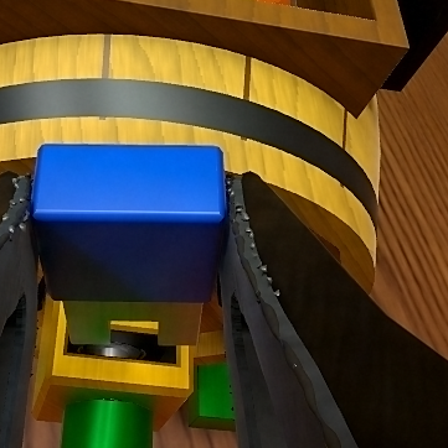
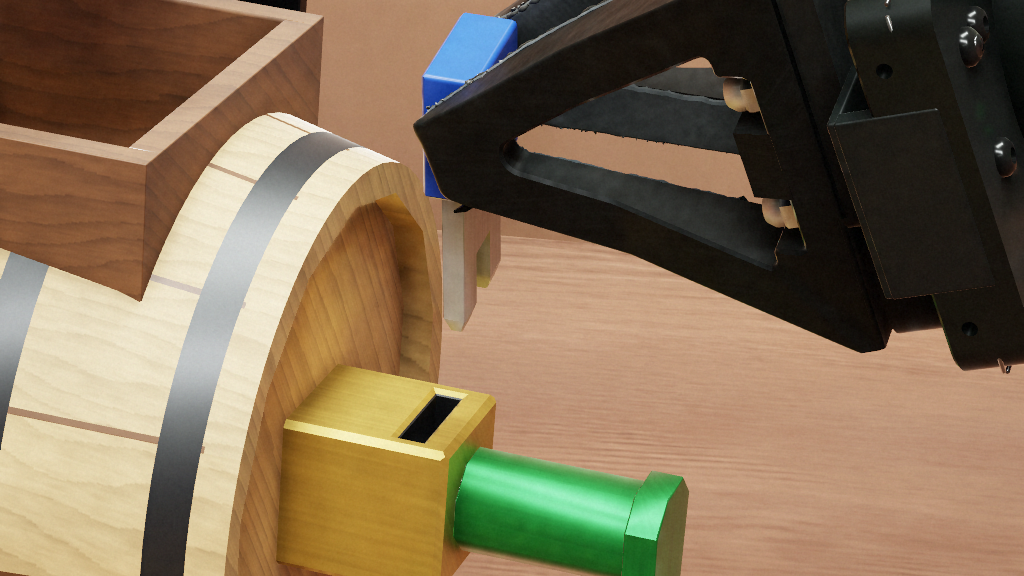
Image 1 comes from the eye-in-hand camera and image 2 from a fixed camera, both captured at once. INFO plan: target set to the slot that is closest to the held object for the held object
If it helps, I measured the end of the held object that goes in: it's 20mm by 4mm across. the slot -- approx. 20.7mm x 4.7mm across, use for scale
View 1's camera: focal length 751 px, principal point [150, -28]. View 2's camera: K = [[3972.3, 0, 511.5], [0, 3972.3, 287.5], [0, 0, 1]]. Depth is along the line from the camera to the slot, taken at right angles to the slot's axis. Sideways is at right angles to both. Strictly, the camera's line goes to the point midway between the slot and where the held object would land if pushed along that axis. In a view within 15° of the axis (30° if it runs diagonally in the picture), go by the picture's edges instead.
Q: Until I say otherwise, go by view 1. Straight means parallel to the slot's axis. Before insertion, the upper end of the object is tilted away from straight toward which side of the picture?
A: Left

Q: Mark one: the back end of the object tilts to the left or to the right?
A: left

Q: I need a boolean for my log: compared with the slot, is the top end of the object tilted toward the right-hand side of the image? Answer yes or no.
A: no

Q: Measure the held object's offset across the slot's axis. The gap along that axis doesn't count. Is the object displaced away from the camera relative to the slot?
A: No

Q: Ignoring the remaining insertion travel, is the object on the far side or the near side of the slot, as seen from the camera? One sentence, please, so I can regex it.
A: It is on the near side.
